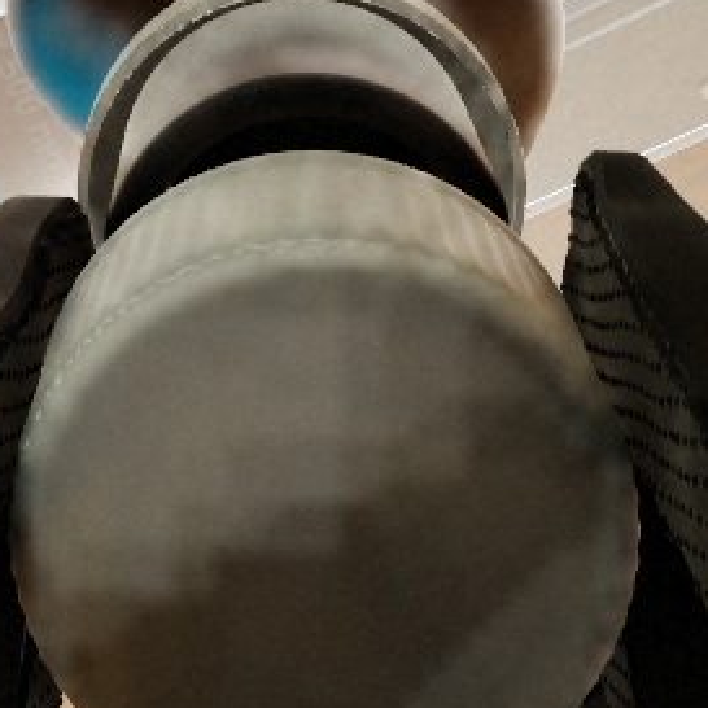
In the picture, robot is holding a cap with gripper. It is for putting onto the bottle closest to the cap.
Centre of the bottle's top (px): (309, 275)
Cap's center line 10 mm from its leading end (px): (320, 506)
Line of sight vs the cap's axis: 24°
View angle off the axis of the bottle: 24°
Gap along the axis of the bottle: 7 mm
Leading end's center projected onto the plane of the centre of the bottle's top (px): (309, 357)
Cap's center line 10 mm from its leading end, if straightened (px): (322, 521)
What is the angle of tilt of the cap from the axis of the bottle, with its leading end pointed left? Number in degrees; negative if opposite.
0
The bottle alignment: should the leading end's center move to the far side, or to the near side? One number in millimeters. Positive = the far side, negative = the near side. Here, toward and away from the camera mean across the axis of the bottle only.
-5
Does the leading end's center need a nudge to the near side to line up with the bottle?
Yes
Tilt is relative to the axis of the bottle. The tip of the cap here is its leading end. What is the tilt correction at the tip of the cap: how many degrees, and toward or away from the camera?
5° toward the camera
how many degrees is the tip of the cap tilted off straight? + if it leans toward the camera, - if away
-5°
